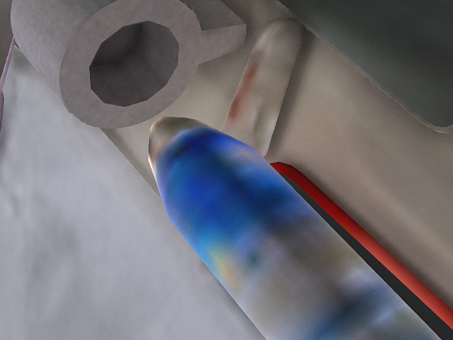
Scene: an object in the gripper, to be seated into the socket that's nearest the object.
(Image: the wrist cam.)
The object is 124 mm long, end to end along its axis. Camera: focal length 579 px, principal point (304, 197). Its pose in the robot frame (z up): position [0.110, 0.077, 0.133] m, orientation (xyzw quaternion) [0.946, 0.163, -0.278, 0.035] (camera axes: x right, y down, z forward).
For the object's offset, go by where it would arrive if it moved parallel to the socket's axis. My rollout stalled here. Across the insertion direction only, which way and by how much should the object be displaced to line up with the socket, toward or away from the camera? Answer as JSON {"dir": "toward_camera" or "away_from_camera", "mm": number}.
{"dir": "away_from_camera", "mm": 4.2}
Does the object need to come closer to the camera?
No.
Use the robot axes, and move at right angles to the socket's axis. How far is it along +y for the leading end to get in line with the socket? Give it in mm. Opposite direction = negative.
2.6
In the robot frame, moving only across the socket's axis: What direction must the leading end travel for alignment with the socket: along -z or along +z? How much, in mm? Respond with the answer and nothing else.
6.2 mm -z
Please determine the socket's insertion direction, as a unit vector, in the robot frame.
[-0.93, 0.37, 0.00]
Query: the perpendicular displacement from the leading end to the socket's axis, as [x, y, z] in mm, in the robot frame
[1.0, 2.6, -6.2]
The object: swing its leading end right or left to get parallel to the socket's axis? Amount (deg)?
1° right
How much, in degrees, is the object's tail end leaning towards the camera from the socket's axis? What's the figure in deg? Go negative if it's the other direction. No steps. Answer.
0
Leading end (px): (161, 127)
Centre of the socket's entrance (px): (136, 65)
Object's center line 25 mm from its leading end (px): (223, 196)
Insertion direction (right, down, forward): [-0.63, -0.66, 0.42]
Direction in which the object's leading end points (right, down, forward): [-0.64, -0.65, 0.41]
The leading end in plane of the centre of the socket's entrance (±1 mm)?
No
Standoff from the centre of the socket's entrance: 23.6 mm
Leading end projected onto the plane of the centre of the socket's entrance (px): (111, 69)
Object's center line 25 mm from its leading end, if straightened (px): (222, 197)
